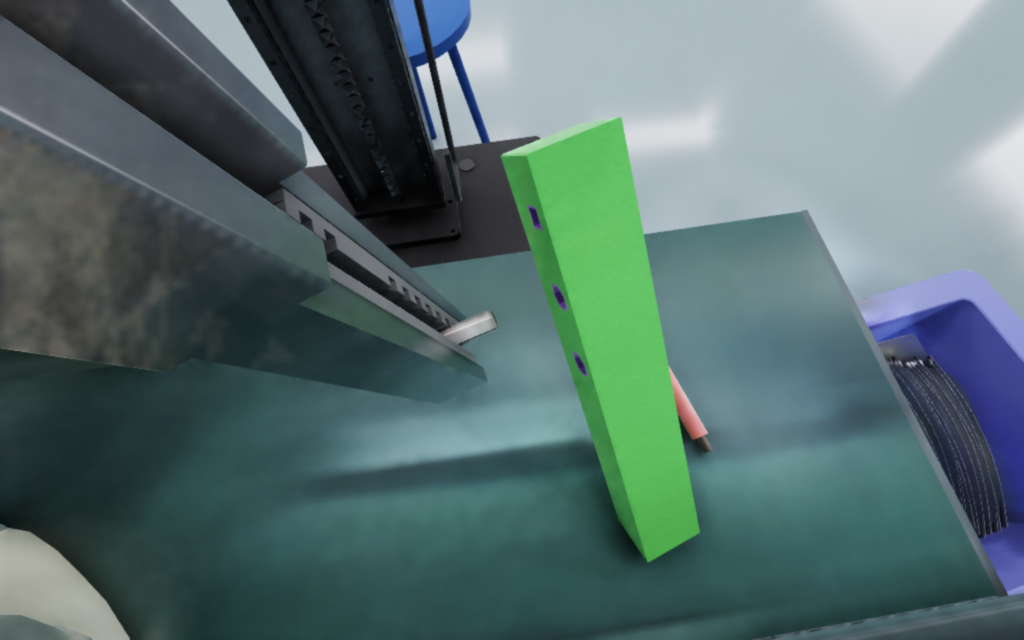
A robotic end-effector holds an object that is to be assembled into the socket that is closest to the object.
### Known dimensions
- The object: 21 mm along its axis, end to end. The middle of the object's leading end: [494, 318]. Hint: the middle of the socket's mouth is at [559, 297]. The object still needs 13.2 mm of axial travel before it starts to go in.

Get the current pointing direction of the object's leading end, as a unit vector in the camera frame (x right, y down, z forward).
[0.92, -0.39, -0.06]

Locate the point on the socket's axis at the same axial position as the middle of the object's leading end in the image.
[499, 325]

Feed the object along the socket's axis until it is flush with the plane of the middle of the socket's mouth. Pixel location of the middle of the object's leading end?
[552, 292]

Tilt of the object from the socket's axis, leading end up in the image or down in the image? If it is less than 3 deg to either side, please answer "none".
none

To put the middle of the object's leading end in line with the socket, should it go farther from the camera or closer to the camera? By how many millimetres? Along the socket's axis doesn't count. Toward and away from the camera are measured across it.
closer, 3.1 mm

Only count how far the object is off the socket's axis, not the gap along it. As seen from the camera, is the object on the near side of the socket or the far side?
far

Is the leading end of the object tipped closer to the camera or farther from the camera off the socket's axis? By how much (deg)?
closer, 11 deg

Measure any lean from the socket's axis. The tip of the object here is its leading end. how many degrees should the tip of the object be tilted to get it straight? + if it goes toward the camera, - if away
-11°

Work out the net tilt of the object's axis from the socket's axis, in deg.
11 deg
